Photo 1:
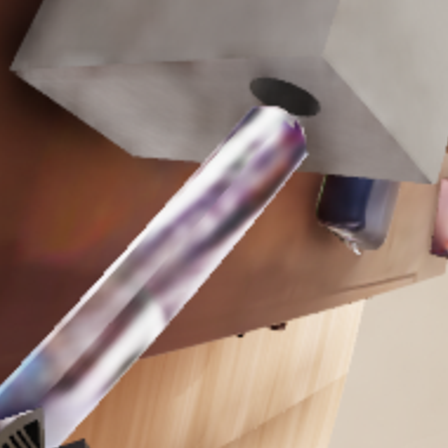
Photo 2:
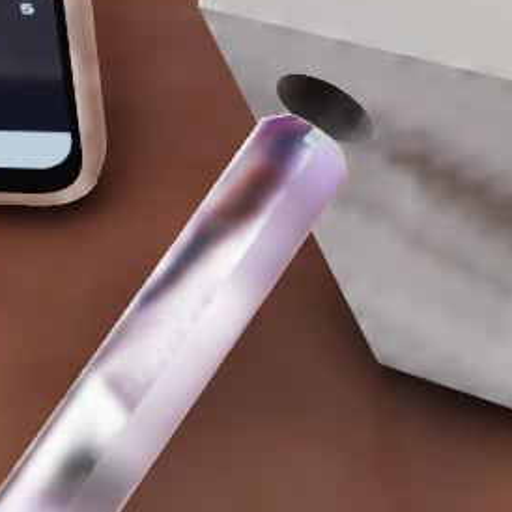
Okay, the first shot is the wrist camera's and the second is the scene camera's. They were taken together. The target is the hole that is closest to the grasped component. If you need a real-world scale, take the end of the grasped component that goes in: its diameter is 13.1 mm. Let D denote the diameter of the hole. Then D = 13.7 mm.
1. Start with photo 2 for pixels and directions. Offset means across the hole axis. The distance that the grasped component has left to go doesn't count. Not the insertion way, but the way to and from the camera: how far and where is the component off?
1.7 mm too close to the camera

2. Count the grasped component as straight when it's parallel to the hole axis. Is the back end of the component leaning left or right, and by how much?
Left, 4°

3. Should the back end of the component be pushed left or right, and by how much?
Right, 4°

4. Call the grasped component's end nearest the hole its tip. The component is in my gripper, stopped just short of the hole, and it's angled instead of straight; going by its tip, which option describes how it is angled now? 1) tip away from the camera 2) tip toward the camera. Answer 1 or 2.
2

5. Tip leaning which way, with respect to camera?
Toward the camera.
